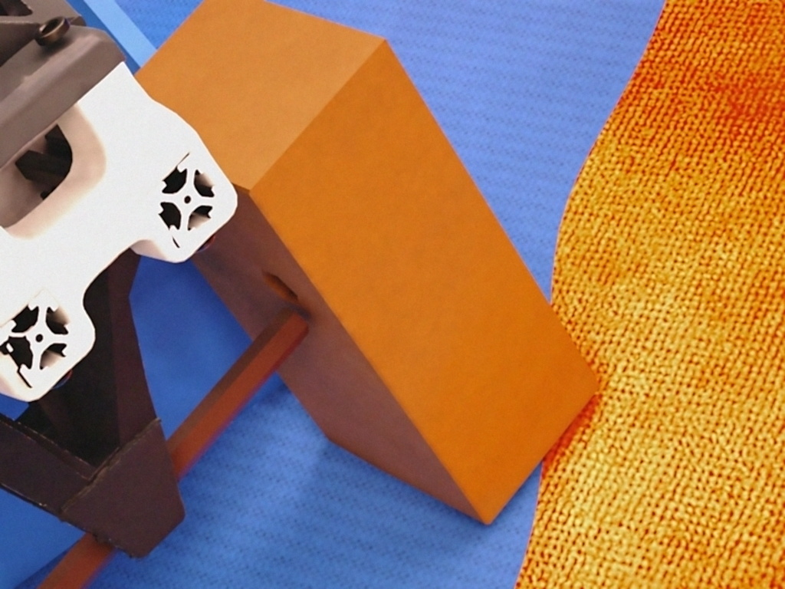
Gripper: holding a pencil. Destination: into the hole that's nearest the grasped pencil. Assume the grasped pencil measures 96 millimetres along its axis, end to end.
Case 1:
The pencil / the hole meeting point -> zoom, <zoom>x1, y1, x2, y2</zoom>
<zoom>240, 230, 450, 440</zoom>
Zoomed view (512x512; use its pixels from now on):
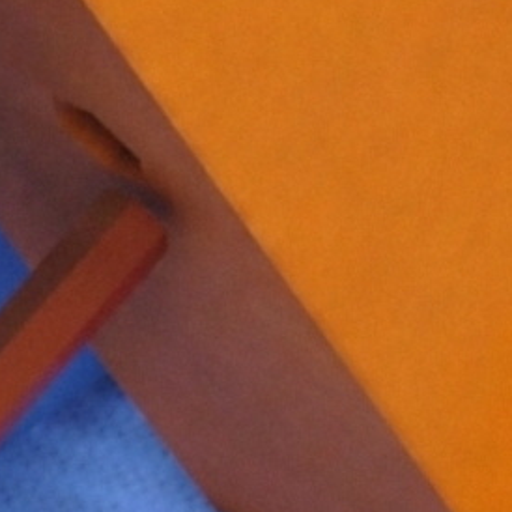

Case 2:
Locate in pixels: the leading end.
(140, 215)

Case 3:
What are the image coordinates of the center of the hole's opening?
(99, 141)

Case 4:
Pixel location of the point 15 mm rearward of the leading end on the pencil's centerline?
(17, 355)

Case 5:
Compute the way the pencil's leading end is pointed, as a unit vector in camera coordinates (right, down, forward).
[0.62, -0.72, 0.31]

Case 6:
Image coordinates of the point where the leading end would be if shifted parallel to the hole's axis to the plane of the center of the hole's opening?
(158, 194)

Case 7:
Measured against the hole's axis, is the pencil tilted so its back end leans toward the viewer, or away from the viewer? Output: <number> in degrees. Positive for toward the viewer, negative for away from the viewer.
+1

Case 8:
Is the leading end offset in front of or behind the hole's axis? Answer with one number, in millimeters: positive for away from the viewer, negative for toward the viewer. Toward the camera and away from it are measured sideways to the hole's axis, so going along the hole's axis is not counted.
0

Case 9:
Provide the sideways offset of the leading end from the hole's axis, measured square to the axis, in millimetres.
6 mm
